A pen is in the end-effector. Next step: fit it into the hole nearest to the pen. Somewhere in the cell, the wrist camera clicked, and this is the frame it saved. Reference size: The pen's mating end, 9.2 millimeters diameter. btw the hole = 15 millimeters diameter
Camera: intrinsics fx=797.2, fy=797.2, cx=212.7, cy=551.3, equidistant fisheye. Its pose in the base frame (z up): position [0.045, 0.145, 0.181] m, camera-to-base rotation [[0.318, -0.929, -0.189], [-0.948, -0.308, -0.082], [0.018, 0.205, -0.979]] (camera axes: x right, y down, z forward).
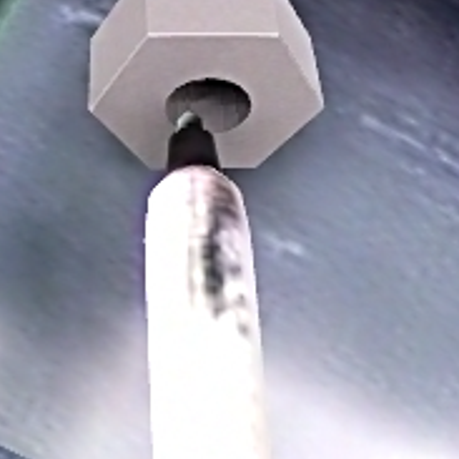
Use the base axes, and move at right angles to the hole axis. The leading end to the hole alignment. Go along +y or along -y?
-y

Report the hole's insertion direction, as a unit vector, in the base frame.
[0.85, 0.35, -0.39]

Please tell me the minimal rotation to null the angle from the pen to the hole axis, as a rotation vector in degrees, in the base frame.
[0, 1, 0]

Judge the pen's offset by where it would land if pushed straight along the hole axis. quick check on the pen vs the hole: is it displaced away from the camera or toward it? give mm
toward the camera, 1.7 mm

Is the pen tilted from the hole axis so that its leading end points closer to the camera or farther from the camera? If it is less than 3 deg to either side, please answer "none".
none
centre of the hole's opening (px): [207, 107]
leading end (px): [189, 114]
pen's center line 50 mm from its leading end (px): [206, 373]
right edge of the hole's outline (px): [251, 105]
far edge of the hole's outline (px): [209, 135]
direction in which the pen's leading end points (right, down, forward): [-0.06, -0.98, 0.18]
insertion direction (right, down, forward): [-0.06, -0.98, 0.20]
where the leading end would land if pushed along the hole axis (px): [188, 102]
